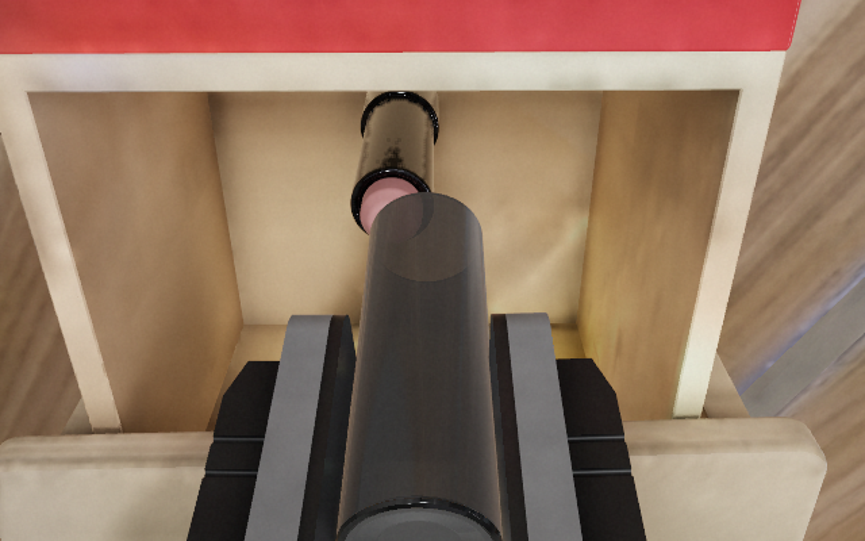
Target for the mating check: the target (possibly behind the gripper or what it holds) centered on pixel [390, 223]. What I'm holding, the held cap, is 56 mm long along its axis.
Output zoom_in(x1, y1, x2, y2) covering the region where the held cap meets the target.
zoom_in(310, 60, 640, 390)
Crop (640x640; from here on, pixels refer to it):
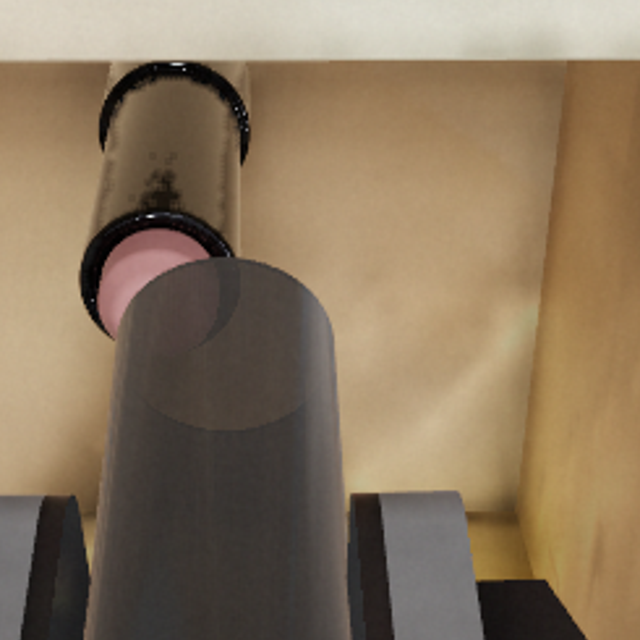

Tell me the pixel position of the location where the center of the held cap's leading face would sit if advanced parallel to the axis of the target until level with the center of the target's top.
(225, 275)

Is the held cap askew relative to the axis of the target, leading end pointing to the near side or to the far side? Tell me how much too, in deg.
near side, 7°

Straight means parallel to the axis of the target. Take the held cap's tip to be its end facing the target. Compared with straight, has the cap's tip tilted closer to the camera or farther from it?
Closer to the camera.

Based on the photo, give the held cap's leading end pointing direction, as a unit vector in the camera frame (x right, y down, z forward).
[0.01, -0.63, 0.78]

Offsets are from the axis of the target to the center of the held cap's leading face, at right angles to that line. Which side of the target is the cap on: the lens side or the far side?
the lens side

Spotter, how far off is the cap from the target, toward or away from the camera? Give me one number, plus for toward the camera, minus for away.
+4.8 mm

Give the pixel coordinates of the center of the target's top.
(156, 318)

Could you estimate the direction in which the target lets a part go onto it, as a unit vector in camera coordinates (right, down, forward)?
[-0.01, -0.53, 0.85]

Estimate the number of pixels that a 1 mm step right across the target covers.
10.6

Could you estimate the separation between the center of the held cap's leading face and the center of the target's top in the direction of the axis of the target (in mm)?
13.7 mm

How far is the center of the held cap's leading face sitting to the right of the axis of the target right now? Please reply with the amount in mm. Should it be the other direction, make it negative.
6.2

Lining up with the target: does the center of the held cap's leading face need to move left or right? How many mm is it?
left, 6.2 mm

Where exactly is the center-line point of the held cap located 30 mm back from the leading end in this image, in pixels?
(219, 608)

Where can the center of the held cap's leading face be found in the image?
(225, 348)
